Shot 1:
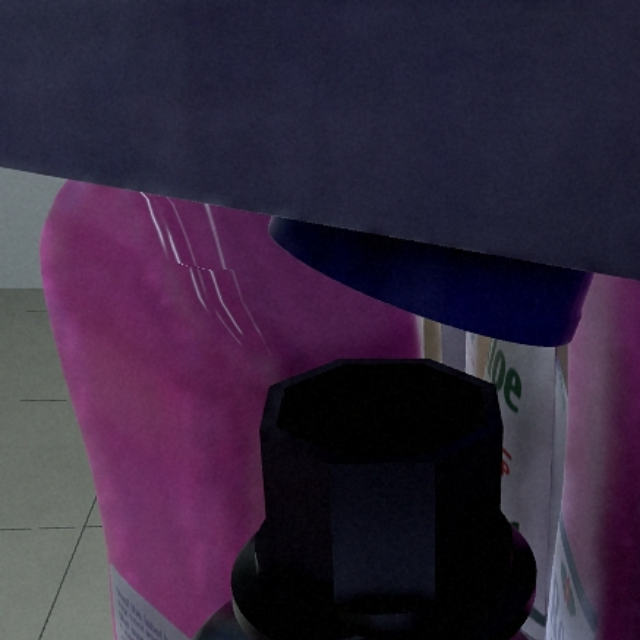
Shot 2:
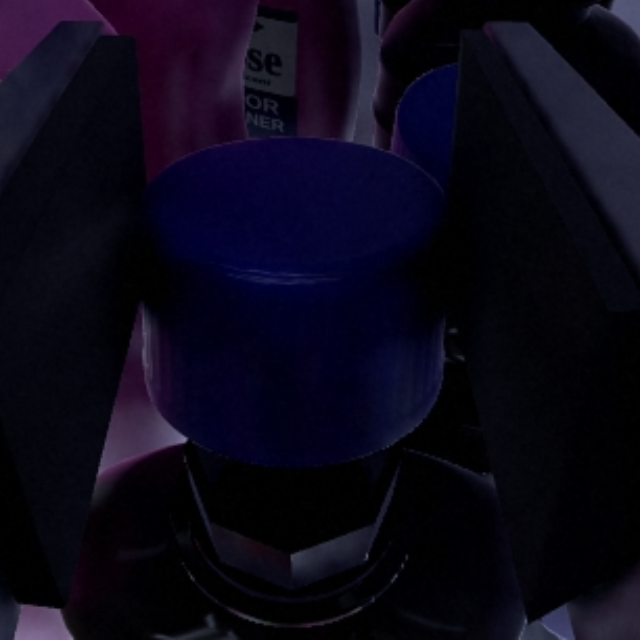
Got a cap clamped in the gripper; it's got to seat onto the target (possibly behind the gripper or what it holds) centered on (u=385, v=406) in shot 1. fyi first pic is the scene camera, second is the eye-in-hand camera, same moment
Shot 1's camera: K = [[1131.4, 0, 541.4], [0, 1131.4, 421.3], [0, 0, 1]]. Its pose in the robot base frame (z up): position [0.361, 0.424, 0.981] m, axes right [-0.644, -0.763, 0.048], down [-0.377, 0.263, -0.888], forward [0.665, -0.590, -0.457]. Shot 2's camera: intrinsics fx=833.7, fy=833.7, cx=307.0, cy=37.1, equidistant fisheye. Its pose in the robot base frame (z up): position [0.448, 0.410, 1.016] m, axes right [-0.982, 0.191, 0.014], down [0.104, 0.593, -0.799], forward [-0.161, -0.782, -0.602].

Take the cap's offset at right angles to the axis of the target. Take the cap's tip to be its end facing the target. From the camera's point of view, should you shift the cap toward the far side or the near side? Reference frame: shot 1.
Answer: The near side
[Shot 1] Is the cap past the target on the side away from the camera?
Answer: Yes
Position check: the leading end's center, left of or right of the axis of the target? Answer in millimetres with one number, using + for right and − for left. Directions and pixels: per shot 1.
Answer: 3.6
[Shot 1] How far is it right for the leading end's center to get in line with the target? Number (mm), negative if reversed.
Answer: -3.6
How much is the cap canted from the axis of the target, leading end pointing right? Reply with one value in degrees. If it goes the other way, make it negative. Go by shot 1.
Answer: -19
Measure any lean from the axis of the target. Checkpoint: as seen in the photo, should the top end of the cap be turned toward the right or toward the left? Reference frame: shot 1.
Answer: left
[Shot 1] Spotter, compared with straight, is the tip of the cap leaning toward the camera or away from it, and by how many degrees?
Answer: Toward the camera, 9°
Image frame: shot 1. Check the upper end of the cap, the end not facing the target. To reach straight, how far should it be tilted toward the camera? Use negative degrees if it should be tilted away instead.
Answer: 9°
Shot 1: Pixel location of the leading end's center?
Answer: [423, 283]
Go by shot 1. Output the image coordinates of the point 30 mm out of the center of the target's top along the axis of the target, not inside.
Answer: [379, 71]
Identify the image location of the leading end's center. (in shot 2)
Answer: [293, 366]
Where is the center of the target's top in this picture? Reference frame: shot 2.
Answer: [293, 450]
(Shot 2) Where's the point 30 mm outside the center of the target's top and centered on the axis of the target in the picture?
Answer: [293, 288]
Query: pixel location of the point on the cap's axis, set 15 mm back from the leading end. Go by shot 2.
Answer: [293, 232]
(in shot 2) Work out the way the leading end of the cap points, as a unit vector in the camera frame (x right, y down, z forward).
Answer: [-0.01, 0.96, 0.27]
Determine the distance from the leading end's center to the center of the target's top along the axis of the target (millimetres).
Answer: 11.5 mm
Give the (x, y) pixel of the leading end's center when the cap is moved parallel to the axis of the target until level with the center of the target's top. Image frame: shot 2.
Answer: [293, 418]
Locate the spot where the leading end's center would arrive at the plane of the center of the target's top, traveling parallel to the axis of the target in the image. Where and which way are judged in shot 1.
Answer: [423, 398]
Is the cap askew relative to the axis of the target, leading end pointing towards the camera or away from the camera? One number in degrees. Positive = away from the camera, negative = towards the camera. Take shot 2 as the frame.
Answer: -21
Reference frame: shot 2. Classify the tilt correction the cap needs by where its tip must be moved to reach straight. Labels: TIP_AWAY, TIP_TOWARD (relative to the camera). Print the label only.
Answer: TIP_AWAY
